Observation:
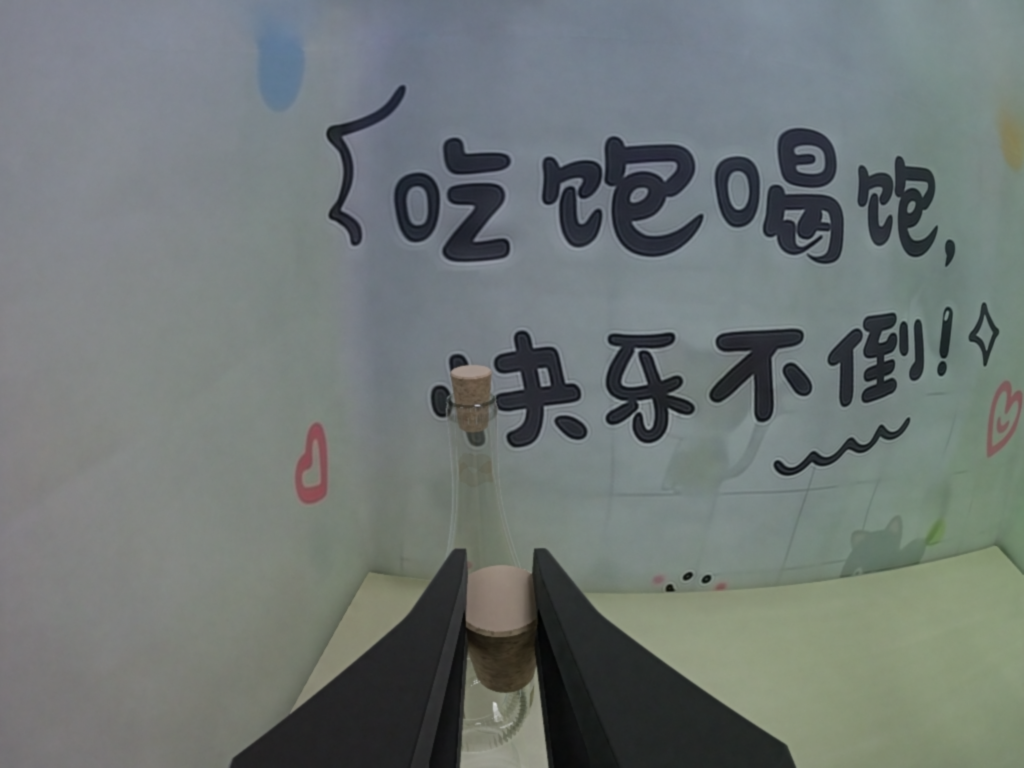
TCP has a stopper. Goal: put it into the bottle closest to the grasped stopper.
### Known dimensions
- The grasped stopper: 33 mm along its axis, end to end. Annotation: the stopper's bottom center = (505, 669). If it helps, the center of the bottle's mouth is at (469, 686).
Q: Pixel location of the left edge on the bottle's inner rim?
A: (429, 687)

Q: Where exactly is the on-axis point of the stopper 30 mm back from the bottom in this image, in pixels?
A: (501, 605)

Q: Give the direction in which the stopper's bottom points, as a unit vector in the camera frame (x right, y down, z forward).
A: [0.02, 0.92, 0.38]

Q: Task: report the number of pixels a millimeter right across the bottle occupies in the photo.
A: 3.6

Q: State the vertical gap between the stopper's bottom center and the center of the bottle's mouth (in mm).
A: 1.4 mm

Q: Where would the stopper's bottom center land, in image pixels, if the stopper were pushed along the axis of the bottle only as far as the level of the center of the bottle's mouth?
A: (505, 672)

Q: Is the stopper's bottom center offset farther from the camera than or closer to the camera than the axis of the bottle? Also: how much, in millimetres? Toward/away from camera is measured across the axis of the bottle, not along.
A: farther, 3.9 mm

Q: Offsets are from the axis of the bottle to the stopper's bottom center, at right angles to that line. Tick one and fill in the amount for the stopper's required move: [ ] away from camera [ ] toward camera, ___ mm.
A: Toward camera, 3.9 mm

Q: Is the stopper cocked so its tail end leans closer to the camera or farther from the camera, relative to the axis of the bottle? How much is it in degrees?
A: closer, 3.0°

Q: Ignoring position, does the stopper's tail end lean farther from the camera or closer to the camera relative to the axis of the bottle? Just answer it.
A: closer
